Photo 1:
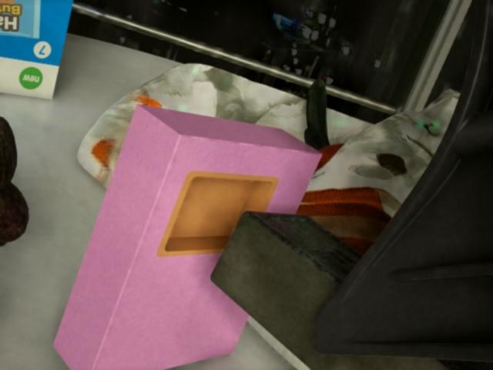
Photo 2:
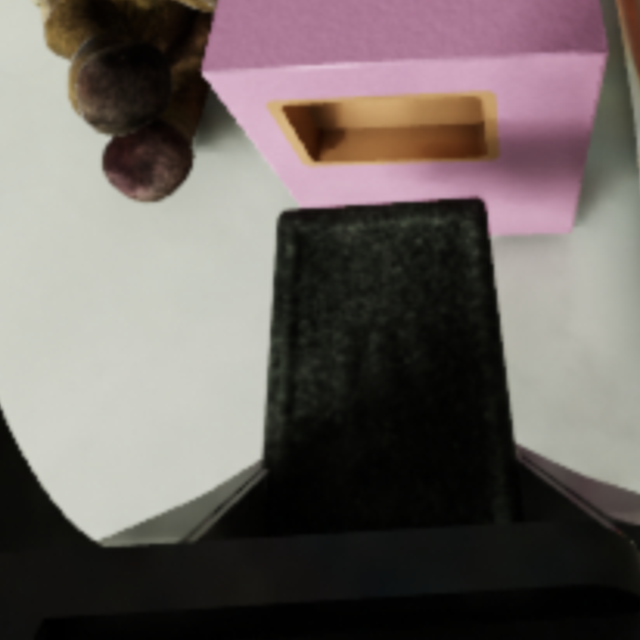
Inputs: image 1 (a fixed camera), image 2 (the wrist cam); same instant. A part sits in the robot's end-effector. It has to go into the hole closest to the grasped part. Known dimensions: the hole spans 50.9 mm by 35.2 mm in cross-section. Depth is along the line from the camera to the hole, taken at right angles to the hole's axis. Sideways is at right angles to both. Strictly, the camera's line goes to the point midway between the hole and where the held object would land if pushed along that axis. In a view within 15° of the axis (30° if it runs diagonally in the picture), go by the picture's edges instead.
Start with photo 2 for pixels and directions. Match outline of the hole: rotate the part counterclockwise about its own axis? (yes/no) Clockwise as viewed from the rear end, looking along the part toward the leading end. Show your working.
Across its leading end, its midline runs from [290, 228] to [481, 216]
Matched to the hole, that would run from [292, 231] to [481, 213]
So it's rolled about 5° clockwise
Final answer: Yes
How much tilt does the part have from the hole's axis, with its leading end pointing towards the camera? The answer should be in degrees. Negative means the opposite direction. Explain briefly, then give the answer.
If it were straight, the part would be seen about 71° from end-on
It's seen about 72° from end-on
Its rear end leans 72 - 71 = 1° away from the camera, so its leading end points towards the camera
Final answer: 1
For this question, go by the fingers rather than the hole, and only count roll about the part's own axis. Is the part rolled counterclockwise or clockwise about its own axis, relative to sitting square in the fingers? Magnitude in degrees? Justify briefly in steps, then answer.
Across its leading end, its midline runs from [290, 228] to [481, 216]
Square in the fingers, that would run from [289, 226] to [481, 218]
So it's rolled about 4° counterclockwise
Final answer: Counterclockwise, 4°
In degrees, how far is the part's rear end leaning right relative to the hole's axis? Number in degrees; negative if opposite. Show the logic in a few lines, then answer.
Leading end at [386, 222]
50 mm back along its center line: [393, 465]
If it were straight, that would be at [375, 466]
The difference has a component of 18.4 px right
At about 4.94 px/mm, that's 18.4 / 4.94 = 3.7 mm
Its rear end leans asin(3.7 / 50) = 4° that way, so its leading end points left
Final answer: 4
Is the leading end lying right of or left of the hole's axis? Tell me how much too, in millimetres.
Right, 0.1 mm
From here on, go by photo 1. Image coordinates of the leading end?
[259, 244]
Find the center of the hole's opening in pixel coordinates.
[221, 215]
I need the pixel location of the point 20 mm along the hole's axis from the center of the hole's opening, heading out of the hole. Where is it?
[251, 238]
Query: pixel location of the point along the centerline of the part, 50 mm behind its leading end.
[353, 318]
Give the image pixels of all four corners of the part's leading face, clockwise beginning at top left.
[242, 208], [305, 213], [273, 274], [206, 278]
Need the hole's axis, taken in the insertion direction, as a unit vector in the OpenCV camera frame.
[-0.65, -0.47, 0.60]
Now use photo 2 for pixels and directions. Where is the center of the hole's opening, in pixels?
[389, 132]
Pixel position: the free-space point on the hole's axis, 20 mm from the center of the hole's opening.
[386, 205]
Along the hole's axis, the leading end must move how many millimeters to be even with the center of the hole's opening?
24.6 mm
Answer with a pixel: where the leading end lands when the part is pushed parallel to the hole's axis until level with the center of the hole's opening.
[390, 132]
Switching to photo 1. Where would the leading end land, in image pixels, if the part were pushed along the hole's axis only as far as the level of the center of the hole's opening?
[221, 214]
